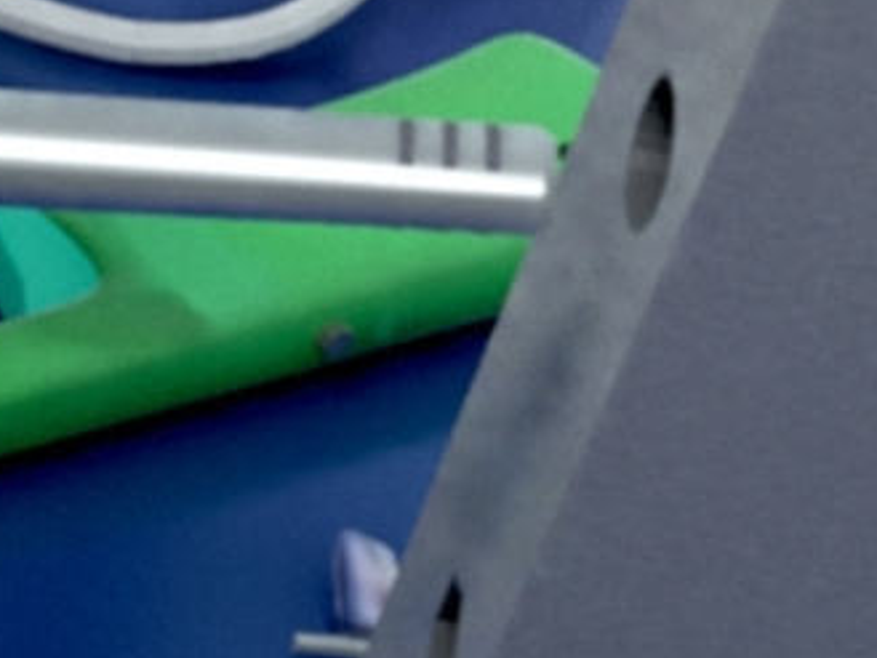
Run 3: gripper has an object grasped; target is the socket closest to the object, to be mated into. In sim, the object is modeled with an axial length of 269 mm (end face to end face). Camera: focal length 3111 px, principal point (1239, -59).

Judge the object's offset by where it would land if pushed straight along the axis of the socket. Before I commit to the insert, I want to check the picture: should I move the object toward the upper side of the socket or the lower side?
Move it toward the upper side in the picture.
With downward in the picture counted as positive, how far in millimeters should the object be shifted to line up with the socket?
-3 mm
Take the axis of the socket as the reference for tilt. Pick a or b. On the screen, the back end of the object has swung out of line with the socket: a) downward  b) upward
a
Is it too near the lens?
Yes
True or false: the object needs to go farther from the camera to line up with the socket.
True
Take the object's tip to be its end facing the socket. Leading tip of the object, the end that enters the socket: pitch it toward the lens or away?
Away
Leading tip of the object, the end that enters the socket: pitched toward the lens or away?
Toward the lens
